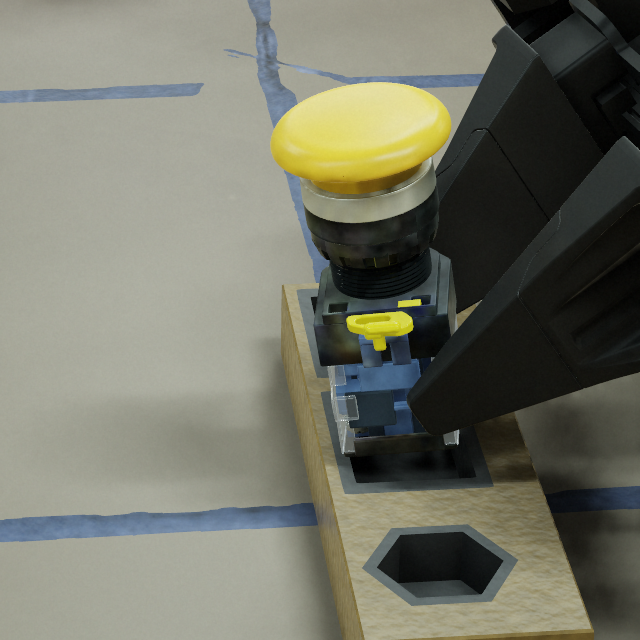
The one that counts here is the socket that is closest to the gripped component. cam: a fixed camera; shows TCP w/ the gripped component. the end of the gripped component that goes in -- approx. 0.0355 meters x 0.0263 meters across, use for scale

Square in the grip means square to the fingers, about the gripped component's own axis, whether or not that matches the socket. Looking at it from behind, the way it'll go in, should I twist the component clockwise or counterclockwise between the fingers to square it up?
counterclockwise
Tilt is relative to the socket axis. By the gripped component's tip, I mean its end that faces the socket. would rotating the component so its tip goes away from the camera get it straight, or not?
no
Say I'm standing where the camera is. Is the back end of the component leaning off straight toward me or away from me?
Toward
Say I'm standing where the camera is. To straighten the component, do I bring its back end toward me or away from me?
Away
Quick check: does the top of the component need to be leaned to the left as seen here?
No.
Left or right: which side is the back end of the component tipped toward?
Left
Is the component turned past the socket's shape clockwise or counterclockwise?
clockwise
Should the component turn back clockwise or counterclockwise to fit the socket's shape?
counterclockwise
